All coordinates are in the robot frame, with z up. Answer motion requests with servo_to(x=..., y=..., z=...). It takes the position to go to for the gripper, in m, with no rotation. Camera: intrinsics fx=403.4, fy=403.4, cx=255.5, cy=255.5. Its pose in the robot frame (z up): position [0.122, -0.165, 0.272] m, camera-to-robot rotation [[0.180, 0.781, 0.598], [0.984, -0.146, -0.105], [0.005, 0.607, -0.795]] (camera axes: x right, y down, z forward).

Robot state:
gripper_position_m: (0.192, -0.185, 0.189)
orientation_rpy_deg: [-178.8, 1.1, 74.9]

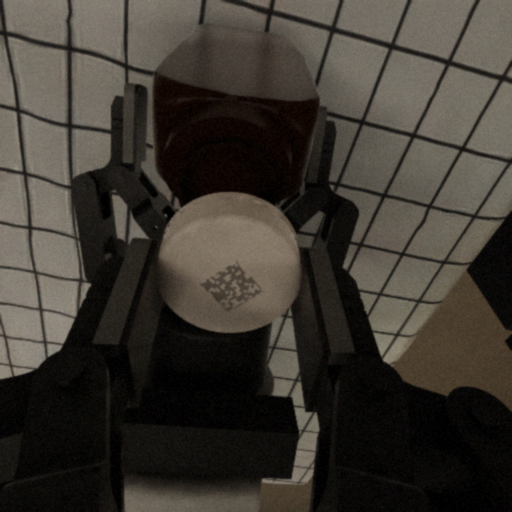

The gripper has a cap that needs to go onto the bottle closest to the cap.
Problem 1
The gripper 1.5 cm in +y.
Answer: servo_to(x=0.192, y=-0.170, z=0.189)
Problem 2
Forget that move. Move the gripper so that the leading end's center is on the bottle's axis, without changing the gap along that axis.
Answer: servo_to(x=0.185, y=-0.185, z=0.189)
